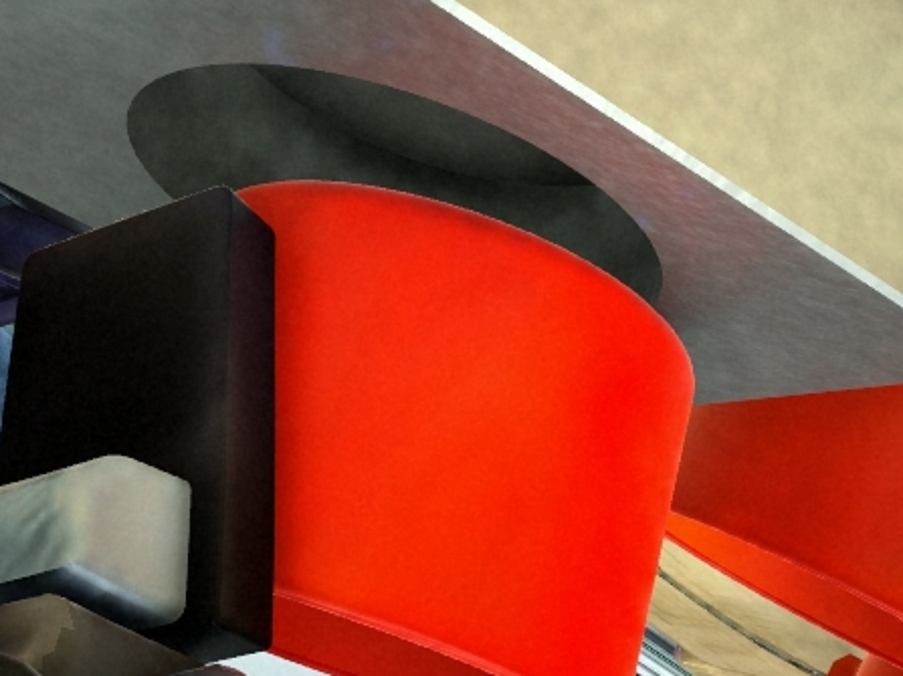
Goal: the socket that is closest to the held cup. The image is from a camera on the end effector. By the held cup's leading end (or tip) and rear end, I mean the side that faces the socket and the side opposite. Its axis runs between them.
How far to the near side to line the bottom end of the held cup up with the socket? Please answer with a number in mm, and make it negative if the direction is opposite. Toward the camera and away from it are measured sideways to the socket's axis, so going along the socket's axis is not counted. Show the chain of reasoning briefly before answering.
Leading end at [446, 297], socket at [389, 218]
Gap along the axis ≈ 3.5 mm
Pushed straight in, it lands at [456, 265]
Its miss has a component of 23.2 px to the far side
Scale that way ≈ 3.78 px/mm
Offset = 23.2 / 3.78 = 6.1 mm
So: 6.1
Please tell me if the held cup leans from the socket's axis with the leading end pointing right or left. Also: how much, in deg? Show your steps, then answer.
Leading end at [446, 297]
30 mm back along its center line: [347, 593]
If it were straight, that would be at [350, 594]
The difference has a component of 3.1 px left
At about 11.06 px/mm, that's 3.1 / 11.06 = 0.3 mm
Its rear end leans asin(0.3 / 30) = 1° that way, so its leading end points right
So: 1° right
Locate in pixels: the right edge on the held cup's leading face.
[684, 379]
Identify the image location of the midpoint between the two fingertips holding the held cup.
[326, 355]
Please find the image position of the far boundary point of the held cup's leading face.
[418, 365]
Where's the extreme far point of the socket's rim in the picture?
[367, 304]
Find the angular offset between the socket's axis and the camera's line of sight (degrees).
68
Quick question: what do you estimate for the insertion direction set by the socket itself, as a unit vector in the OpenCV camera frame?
[0.29, -0.87, 0.39]
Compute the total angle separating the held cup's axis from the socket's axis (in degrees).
1
